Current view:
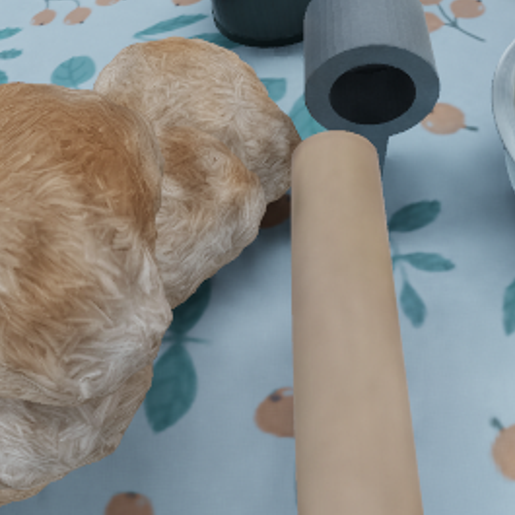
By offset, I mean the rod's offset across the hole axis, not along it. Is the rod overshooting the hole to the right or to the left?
left
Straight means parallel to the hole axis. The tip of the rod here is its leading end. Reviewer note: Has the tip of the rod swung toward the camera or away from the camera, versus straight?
The tip has swung 5° away from the camera.
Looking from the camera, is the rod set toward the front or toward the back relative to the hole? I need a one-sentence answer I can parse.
It is set toward the front.
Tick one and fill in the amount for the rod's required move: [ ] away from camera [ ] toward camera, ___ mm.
Away from camera, 7 mm
